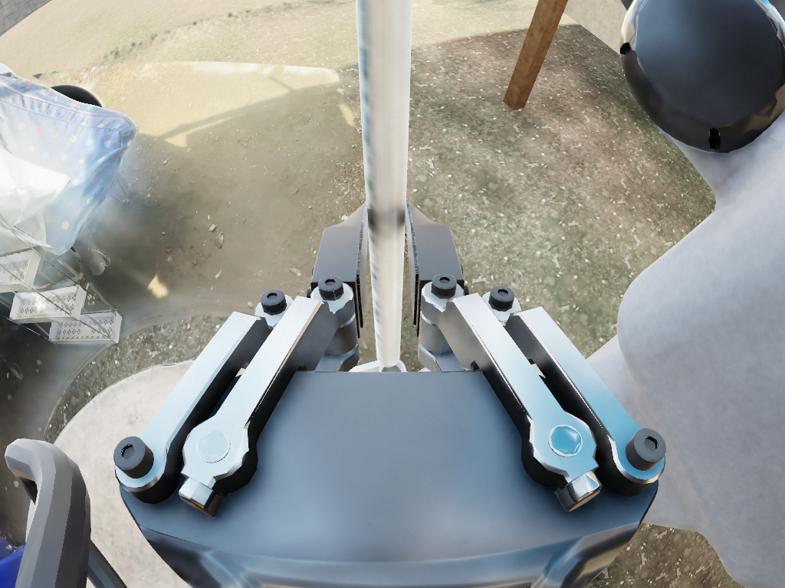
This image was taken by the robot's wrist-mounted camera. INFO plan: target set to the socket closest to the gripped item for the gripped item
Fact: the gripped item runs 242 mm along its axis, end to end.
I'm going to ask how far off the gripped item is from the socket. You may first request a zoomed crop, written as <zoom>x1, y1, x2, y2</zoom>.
<zoom>330, 300, 430, 400</zoom>
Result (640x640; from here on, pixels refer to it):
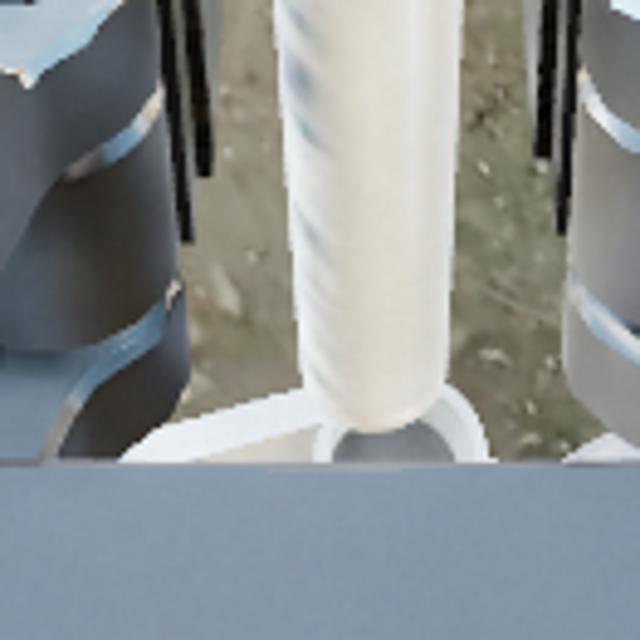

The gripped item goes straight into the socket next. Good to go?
No. Tilt the gripped item's top 3° right and 13° down in the image, pivoting on its lower end. Move the gripped item 4.0 mm right and 4.8 mm down in the image. Then push it straight in.
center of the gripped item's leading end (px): x=374, y=367
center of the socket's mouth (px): x=401, y=455
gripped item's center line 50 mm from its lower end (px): x=369, y=96
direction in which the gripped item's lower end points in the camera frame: [0.00, 0.57, 0.82]
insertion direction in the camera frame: [-0.06, 0.37, 0.93]

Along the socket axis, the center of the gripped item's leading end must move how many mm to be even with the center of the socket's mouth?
Can't tell exactly from nearly end-on: probably 6 to 33 mm. A look from the side would help.
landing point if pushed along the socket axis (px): x=363, y=409
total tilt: 13°
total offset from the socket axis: 6.3 mm
